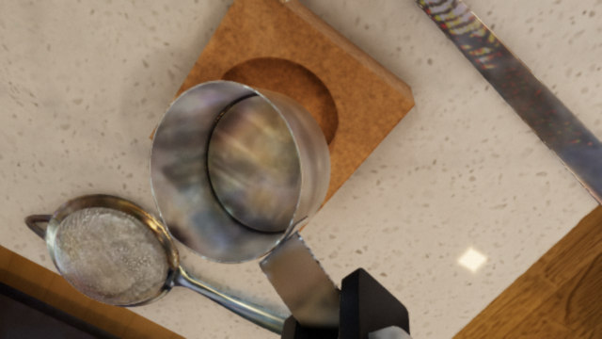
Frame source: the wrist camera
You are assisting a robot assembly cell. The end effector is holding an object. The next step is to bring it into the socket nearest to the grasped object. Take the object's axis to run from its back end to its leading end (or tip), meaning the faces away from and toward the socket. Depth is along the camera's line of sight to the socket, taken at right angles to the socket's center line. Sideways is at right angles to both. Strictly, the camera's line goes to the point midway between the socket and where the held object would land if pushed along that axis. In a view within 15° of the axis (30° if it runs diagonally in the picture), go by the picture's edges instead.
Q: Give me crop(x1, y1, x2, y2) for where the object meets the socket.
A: crop(120, 0, 400, 280)
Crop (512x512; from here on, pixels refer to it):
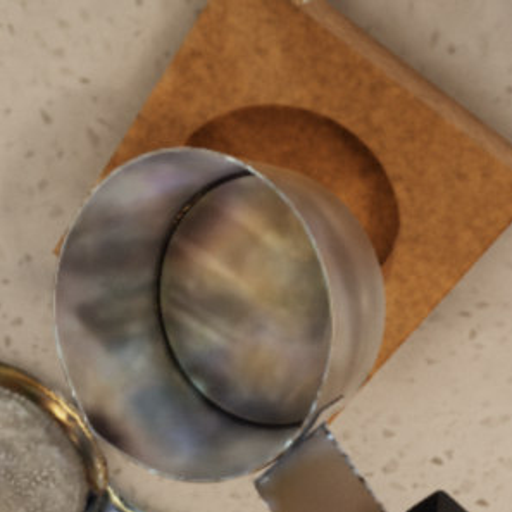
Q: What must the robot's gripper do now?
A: Swing the object's back end 25° right and 11° farther from the camera, pivoting on its leading end. Shift the object 3.1 mm left and 2.4 mm farther from the camera. Then slide it straight in.
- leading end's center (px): x=264, y=300
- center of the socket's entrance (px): x=277, y=227
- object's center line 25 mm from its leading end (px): x=190, y=317
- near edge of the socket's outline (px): x=322, y=114
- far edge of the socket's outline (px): x=238, y=326
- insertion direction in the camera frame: [0.11, -0.46, 0.88]
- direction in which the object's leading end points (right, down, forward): [0.43, -0.12, 0.89]
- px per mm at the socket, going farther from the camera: 4.0
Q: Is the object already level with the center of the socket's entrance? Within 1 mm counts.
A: no
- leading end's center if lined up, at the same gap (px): x=245, y=304
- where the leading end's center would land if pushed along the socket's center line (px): x=294, y=223
